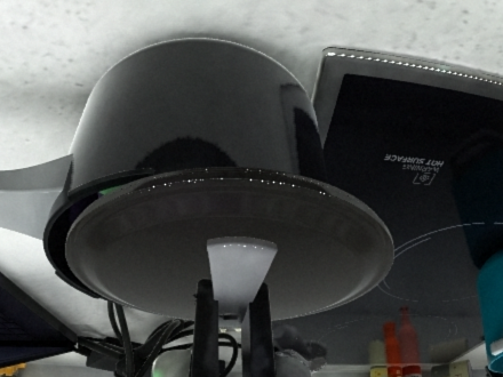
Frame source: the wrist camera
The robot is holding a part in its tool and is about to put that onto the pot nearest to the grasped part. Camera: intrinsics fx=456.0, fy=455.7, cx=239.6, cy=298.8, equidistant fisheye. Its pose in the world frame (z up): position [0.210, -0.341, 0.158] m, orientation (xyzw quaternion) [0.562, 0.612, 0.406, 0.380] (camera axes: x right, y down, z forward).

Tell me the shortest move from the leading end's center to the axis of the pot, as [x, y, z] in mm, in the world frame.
[15.3, -14.6, 0.0]
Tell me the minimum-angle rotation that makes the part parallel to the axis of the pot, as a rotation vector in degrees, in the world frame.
[1, -2, 0]
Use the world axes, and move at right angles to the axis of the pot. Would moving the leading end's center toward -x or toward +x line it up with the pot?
+x
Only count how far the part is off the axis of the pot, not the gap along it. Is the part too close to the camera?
Yes.
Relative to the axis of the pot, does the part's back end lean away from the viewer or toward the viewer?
away
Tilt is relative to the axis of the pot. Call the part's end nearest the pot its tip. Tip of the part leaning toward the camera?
Yes
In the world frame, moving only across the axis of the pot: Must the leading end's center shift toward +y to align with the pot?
no
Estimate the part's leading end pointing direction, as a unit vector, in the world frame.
[-0.04, -0.01, -1.00]
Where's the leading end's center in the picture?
[229, 261]
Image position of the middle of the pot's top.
[189, 266]
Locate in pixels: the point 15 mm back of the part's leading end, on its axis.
[229, 301]
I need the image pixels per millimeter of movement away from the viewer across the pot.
1.2
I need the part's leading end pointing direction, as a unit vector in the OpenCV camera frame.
[0.00, -0.94, 0.35]
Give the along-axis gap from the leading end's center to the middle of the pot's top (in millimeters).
4.7 mm
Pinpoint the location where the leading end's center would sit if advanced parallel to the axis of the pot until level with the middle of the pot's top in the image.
[229, 249]
